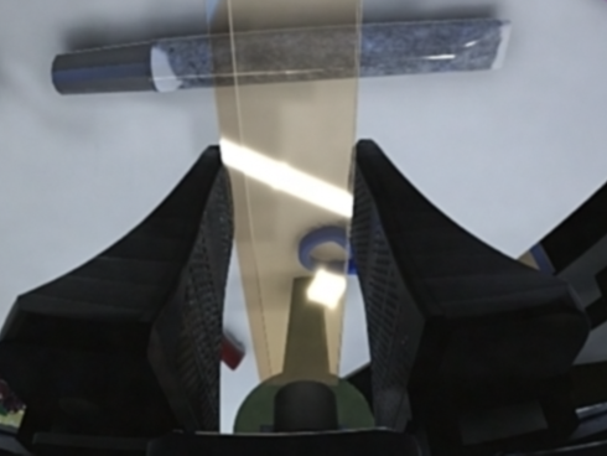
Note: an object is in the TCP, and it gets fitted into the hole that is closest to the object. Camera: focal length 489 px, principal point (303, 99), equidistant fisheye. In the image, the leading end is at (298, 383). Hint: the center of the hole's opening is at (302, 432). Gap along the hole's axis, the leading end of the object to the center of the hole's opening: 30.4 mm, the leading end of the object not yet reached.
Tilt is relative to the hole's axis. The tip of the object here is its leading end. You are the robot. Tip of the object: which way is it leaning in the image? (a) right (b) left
b
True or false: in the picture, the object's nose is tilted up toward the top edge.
False
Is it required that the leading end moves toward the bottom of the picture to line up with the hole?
yes
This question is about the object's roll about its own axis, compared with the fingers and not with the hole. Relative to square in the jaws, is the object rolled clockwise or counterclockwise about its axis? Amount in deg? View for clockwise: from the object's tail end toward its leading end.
clockwise, 2 degrees
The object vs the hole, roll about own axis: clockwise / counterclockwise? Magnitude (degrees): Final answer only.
counterclockwise, 1 degree
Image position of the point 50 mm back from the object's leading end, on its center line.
(295, 309)
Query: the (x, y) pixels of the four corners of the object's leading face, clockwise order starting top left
(260, 380), (337, 381), (337, 385), (260, 384)
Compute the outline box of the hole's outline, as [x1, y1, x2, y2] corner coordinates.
[263, 425, 342, 438]
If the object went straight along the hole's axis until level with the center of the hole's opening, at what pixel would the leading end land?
(308, 401)
